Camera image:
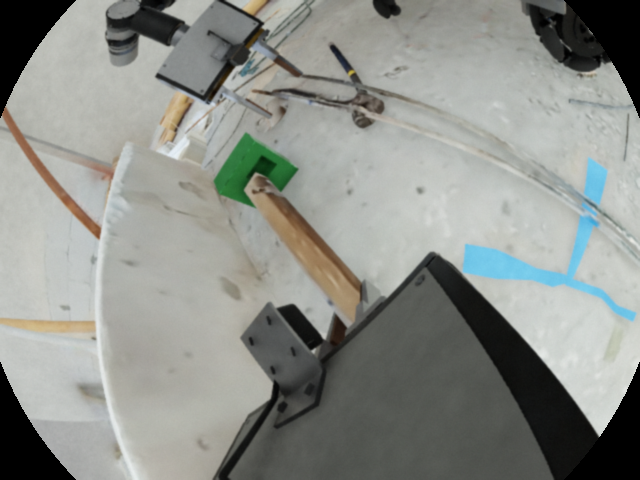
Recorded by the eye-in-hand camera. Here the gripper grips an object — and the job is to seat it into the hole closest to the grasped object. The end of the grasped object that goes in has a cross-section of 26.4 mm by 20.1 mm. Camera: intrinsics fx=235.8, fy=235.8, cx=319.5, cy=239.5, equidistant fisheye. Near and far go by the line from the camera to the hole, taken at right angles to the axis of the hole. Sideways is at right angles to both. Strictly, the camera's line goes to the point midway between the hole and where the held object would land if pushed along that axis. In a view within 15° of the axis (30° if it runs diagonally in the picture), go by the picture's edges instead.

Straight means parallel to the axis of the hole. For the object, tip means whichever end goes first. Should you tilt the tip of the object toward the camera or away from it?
away
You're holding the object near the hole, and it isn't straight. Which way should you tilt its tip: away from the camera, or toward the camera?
away
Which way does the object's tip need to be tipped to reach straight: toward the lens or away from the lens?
Away from the lens, by 3°.
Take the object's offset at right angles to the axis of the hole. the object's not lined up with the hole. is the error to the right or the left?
to the left
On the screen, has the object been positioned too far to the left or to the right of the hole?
It has been positioned too far to the left.
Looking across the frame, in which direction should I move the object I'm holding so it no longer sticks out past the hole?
To the right.
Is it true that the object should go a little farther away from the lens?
No
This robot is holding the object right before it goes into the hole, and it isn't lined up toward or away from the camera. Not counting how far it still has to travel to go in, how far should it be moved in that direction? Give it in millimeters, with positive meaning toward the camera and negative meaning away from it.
+7 mm
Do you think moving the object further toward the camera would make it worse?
No
